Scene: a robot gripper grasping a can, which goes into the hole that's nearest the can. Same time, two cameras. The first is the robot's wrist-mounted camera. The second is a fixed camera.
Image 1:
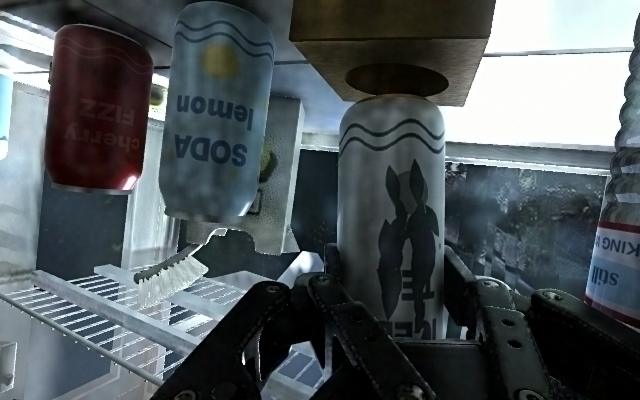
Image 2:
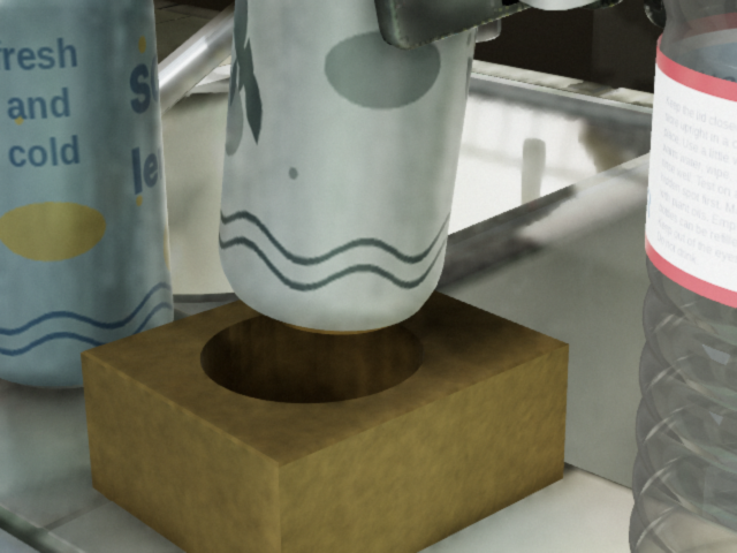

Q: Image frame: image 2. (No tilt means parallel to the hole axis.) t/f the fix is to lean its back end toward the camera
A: false
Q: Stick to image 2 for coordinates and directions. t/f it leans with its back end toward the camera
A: true
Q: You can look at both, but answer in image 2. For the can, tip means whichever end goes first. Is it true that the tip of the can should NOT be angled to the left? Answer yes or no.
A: yes
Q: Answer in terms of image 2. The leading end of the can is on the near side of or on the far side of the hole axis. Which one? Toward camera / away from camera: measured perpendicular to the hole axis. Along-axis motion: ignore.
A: Far side
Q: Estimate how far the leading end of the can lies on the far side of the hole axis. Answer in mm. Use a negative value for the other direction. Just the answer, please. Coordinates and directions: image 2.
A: 2.4
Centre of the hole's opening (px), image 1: (394, 83)
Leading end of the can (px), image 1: (390, 107)
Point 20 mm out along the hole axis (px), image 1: (389, 122)
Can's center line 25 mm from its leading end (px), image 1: (389, 157)
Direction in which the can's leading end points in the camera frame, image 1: [0.02, -1.00, 0.03]
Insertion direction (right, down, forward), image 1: [0.13, -0.99, -0.05]
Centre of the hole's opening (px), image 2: (312, 352)
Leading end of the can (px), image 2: (326, 295)
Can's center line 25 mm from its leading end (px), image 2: (337, 195)
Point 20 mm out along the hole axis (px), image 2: (310, 272)
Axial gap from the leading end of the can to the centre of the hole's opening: 13.2 mm
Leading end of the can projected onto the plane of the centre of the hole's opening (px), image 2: (327, 348)
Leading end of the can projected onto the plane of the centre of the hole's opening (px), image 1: (394, 80)
